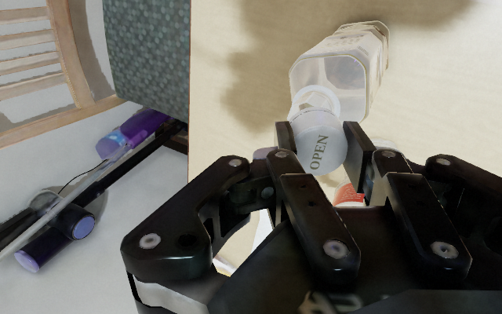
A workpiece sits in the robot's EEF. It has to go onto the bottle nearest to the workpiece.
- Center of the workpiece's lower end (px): (312, 132)
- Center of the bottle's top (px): (306, 120)
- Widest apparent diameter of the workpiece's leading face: 57 px
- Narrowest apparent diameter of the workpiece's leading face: 48 px
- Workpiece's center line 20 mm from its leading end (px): (318, 151)
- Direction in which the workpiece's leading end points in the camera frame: [0.02, -0.53, 0.84]
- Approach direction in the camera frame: [0.43, -0.47, 0.77]
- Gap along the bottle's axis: 21 mm
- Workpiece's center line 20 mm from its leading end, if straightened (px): (301, 148)
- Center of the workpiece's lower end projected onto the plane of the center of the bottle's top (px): (322, 118)
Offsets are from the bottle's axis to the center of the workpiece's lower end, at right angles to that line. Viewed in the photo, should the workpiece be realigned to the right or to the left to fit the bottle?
Left
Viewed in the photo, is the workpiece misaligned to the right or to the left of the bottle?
Right
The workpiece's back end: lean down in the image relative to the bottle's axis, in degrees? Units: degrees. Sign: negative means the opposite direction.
+1
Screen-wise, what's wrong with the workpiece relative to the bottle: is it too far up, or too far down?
It's too far up on the screen.
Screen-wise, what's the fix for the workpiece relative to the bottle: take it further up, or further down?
Take it further down on the screen.
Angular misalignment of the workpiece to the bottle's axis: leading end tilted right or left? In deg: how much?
Left, 24°
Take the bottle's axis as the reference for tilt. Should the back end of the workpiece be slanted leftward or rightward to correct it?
It should be slanted leftward.
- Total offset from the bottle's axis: 10 mm
